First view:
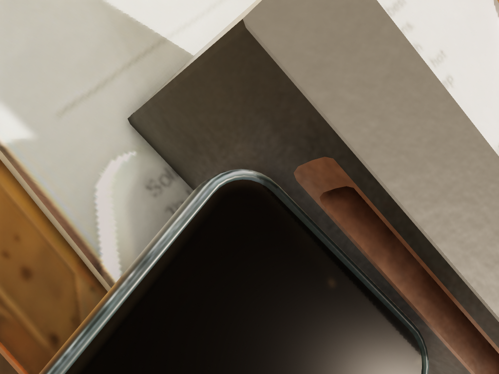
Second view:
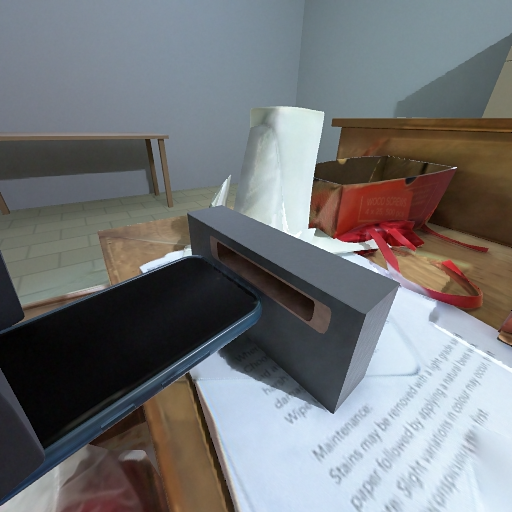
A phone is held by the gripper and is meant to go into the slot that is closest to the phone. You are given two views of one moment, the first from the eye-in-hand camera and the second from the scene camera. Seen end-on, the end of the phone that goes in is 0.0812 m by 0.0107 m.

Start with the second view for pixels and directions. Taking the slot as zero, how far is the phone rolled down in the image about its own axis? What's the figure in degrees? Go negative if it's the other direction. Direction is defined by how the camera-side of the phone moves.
0

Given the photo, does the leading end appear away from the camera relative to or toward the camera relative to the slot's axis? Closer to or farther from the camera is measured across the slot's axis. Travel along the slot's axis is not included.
Away

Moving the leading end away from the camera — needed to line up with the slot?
No
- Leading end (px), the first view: (339, 255)
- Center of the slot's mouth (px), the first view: (436, 307)
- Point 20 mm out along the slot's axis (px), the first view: (401, 372)
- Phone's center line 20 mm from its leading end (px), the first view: (298, 317)
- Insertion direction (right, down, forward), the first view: [0.57, -0.68, 0.46]
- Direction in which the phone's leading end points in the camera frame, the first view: [0.57, -0.72, 0.41]
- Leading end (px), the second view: (229, 277)
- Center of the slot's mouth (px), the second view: (256, 275)
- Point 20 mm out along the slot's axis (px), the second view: (229, 288)
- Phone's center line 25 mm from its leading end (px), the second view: (197, 294)
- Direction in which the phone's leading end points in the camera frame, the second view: [0.73, -0.36, 0.58]
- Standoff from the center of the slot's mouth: 3.0 mm
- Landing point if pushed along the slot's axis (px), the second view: (232, 276)
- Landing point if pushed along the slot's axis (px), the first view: (345, 247)
